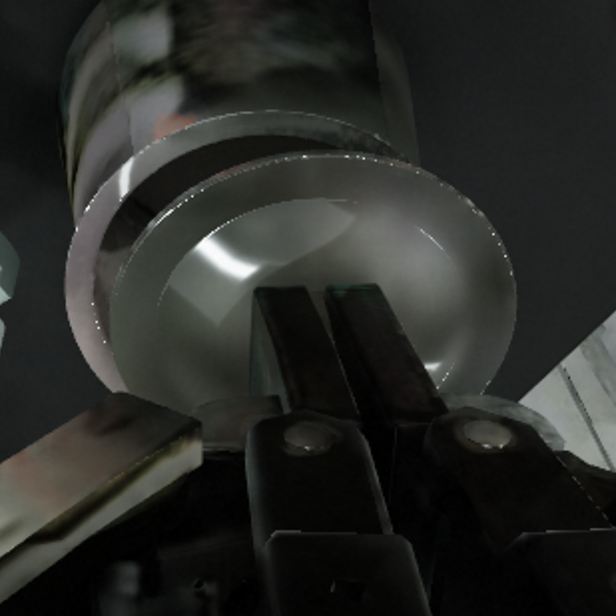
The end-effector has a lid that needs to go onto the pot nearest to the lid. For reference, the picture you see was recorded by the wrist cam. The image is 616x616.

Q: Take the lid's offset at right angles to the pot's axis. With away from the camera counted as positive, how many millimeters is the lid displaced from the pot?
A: 3.8 mm

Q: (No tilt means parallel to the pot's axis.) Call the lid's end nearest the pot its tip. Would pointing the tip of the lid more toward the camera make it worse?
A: Yes

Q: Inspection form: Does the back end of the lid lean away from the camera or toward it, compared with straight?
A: The back end leans 5° away from the camera.

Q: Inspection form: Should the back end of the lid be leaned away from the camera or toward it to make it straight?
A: The back end should be leaned 5° toward the camera.

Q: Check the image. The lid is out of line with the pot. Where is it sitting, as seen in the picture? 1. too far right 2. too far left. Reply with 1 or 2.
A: 1

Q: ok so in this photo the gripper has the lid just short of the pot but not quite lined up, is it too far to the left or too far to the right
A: too far to the right
